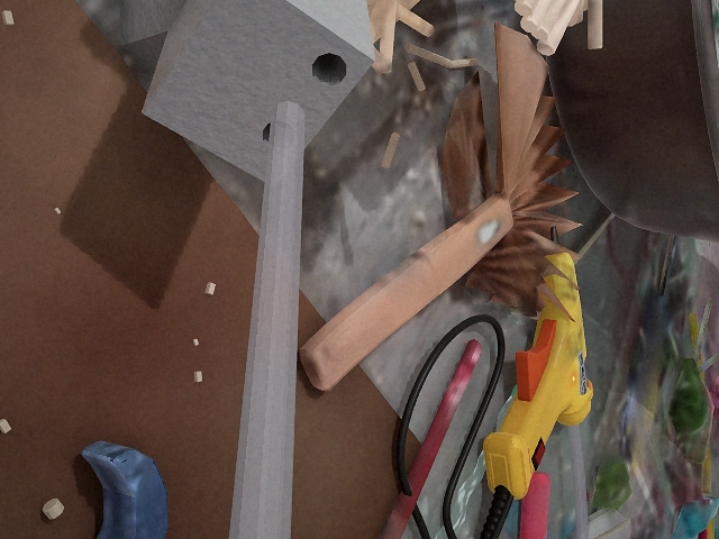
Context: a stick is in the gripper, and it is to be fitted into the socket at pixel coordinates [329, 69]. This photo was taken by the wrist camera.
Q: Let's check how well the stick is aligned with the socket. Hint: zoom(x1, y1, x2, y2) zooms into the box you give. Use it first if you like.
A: zoom(170, 0, 400, 230)
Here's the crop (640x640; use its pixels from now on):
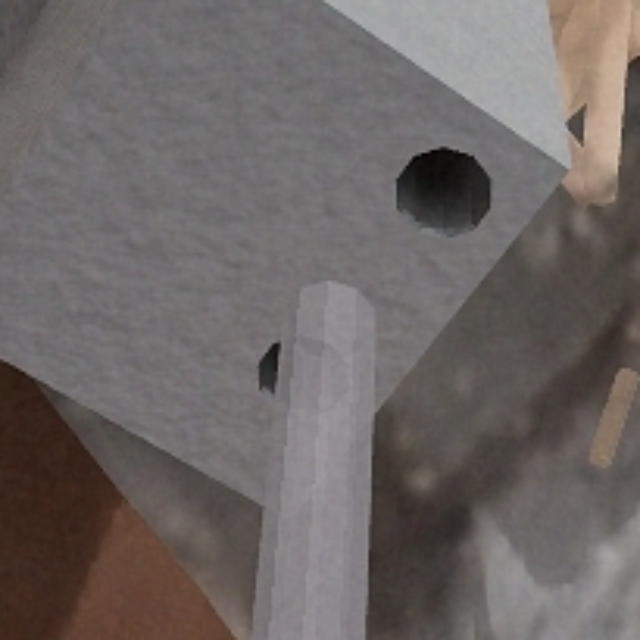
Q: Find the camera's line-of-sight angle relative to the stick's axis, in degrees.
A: 29.5°
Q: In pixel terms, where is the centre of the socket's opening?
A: x=443, y=193
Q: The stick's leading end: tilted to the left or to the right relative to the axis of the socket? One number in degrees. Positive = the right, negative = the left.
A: 0.9
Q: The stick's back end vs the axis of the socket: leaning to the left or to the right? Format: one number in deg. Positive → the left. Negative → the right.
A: 0.9
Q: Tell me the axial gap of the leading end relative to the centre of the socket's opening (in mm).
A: 16 mm
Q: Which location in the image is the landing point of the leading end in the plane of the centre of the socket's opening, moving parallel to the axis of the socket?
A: x=333, y=225
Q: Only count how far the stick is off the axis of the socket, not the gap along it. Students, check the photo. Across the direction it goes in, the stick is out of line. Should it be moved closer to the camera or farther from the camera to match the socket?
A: Closer
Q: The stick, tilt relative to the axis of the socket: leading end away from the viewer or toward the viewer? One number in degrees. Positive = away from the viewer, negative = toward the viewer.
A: -0.2
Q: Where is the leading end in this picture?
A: x=330, y=320
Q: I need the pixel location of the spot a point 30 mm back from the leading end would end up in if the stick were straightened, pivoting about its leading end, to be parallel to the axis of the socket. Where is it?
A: x=321, y=550
